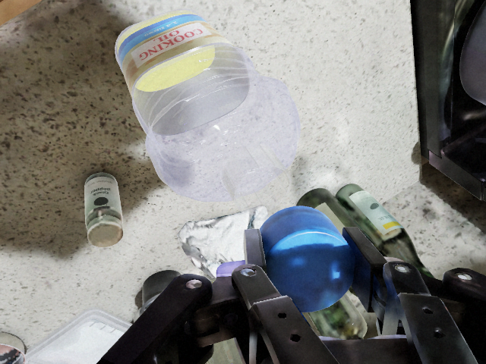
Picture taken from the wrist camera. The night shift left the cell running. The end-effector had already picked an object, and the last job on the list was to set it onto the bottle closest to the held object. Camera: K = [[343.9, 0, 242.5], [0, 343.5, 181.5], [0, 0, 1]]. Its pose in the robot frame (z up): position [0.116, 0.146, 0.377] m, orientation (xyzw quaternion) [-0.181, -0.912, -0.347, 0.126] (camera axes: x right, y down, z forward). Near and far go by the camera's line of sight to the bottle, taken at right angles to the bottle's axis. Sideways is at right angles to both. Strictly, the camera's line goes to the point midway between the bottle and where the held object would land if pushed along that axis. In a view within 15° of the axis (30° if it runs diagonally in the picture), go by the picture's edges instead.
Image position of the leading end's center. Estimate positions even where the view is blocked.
[295, 243]
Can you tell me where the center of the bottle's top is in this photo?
[263, 190]
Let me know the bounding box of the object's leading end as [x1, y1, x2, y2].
[254, 205, 336, 278]
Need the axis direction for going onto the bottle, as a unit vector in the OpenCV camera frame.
[-0.35, -0.59, 0.73]
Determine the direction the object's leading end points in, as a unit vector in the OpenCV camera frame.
[-0.07, -0.33, 0.94]
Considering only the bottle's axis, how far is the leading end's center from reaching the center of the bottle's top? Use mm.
37.6 mm
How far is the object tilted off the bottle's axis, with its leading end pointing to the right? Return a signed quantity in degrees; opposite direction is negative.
5
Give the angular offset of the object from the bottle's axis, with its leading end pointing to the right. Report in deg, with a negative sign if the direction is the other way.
5
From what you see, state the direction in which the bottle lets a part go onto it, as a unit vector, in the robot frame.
[0.00, 0.00, -1.00]
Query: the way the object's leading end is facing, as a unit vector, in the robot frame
[-0.17, 0.39, -0.90]
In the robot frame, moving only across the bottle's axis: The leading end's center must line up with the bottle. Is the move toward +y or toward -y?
-y
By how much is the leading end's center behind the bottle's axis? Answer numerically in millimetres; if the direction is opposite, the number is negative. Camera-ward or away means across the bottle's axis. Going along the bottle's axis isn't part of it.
5.3
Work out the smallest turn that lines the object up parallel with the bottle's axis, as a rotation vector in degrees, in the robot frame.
[-23, -10, 0]
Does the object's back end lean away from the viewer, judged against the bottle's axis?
No
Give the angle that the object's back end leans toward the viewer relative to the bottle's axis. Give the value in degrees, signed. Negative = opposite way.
25
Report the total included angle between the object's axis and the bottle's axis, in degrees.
25 degrees
